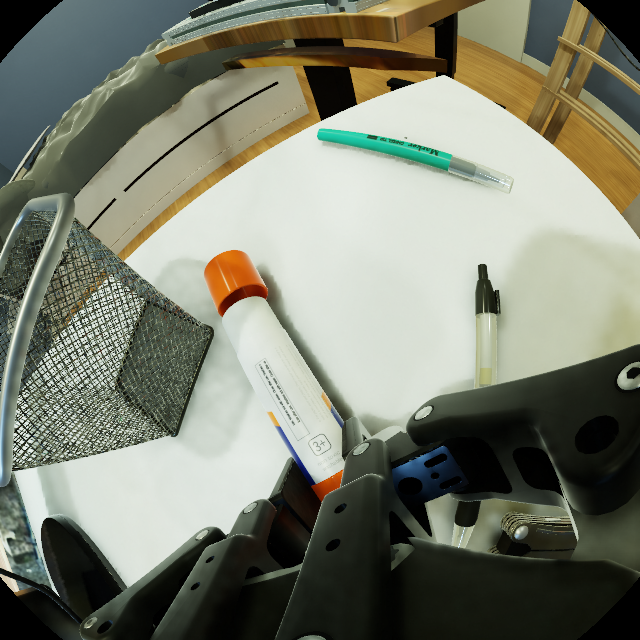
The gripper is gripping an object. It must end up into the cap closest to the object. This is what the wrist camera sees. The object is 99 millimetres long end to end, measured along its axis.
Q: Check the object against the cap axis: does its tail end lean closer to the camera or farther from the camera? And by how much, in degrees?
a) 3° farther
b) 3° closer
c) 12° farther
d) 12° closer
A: b
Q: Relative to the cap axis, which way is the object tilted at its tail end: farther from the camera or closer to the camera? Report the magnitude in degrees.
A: 3° closer
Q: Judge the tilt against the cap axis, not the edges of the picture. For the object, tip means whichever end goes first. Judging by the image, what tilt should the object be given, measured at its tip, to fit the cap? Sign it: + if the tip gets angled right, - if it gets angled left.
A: 2°
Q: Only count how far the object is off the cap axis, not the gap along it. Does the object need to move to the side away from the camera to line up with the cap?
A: No
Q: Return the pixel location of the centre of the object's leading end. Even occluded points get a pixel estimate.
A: [245, 314]
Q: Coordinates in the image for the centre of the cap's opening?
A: [243, 302]
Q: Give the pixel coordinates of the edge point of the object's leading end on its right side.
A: [267, 302]
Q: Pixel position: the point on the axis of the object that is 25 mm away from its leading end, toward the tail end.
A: [267, 355]
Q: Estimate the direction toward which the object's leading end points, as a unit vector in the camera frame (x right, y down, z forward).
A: [-0.52, -0.75, 0.40]
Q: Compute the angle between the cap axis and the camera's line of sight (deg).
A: 59
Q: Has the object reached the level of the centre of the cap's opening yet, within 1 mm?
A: no
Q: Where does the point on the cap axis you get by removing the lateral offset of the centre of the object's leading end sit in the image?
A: [247, 310]
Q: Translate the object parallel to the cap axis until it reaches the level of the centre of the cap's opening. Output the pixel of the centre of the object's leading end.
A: [241, 306]
